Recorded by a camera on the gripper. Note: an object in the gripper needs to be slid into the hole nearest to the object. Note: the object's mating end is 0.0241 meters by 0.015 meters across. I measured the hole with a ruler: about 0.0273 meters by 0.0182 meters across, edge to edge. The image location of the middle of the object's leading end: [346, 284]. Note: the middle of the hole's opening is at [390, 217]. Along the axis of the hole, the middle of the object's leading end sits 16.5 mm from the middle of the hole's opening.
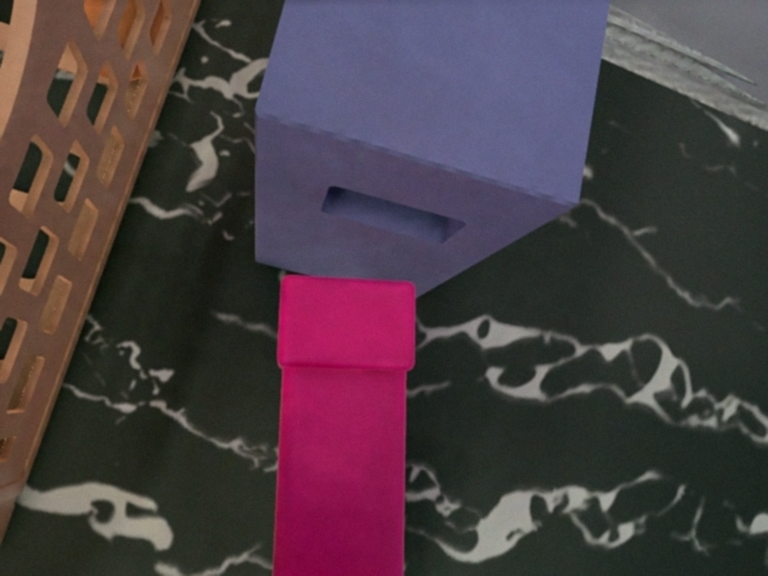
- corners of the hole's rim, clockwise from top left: [329, 184], [468, 222], [441, 244], [320, 212]
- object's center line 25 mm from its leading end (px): [341, 420]
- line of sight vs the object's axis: 79 degrees
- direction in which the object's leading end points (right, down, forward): [0.02, -0.98, 0.18]
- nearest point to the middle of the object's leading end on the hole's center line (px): [373, 295]
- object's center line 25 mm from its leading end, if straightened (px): [315, 417]
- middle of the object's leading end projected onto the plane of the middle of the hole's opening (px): [365, 202]

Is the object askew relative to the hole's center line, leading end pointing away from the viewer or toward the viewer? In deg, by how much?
1 degree toward

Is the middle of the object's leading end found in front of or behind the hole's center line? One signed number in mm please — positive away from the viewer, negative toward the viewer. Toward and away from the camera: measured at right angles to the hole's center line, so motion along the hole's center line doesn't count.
-5

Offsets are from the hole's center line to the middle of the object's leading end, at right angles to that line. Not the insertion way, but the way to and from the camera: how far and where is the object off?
5 mm too close to the camera

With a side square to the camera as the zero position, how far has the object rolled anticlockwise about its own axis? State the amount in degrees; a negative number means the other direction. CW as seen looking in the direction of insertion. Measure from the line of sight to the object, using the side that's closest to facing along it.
-5
